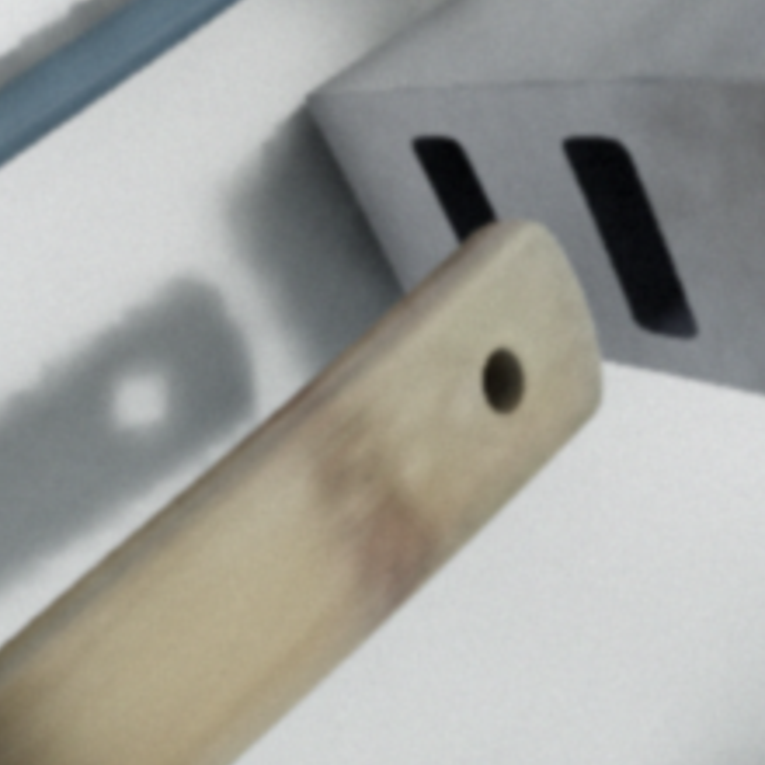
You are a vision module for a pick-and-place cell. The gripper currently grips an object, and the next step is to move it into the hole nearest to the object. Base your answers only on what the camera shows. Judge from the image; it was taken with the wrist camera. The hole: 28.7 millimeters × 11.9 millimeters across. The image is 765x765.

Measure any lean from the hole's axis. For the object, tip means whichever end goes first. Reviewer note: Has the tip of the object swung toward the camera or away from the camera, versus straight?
The tip has swung 12° away from the camera.

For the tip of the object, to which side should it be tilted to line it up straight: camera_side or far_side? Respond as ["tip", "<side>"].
["tip", "camera_side"]

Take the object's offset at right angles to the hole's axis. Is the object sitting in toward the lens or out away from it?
in

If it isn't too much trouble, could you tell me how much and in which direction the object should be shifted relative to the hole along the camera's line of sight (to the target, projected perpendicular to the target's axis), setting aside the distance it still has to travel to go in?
2 mm away from the camera
